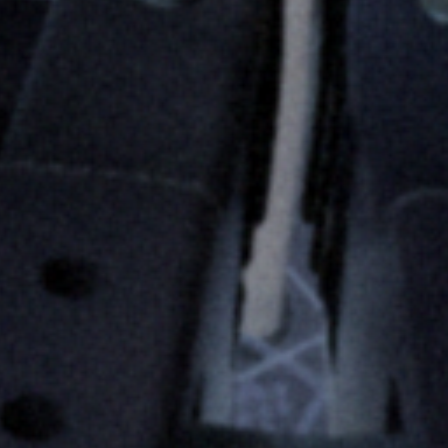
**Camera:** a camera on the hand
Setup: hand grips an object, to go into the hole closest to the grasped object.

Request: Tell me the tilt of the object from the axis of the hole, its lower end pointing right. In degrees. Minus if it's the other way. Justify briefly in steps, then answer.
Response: Lower end at [257, 313]
50 mm back along its center line: [272, 169]
If it were straight, that would be at [272, 285]
The difference has a component of 0.1 px right
At about 9.82 px/mm, that's 0.1 / 9.82 = 0.0 mm
Its back end leans asin(0.0 / 50) = 0° that way
Final answer: 0
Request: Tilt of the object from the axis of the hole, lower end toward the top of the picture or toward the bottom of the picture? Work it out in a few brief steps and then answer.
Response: Lower end at [257, 313]
50 mm back along its center line: [272, 169]
If it were straight, that would be at [272, 285]
The difference has a component of 117.8 px toward the top of the picture
At about 9.93 px/mm, that's 117.8 / 9.93 = 11.9 mm
Its back end leans asin(11.9 / 50) = 14° that way, so its lower end points toward the bottom of the picture
Final answer: down
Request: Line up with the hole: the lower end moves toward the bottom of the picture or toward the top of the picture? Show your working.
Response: Lower end at [257, 313], hole at [256, 304]
Gap along the axis ≈ 1.2 mm
Pushed straight in, it lands at [257, 313]
Its miss has a component of 8.7 px toward the bottom of the picture
Scale that way ≈ 8.47 px/mm
Offset = 8.7 / 8.47 = 1.0 mm
Final answer: up
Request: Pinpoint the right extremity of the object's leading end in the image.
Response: [282, 313]
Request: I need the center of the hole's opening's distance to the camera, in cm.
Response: 31.5 cm
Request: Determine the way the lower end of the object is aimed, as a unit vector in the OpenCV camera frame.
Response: [-0.04, 0.48, 0.88]
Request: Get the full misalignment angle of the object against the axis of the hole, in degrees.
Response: 14
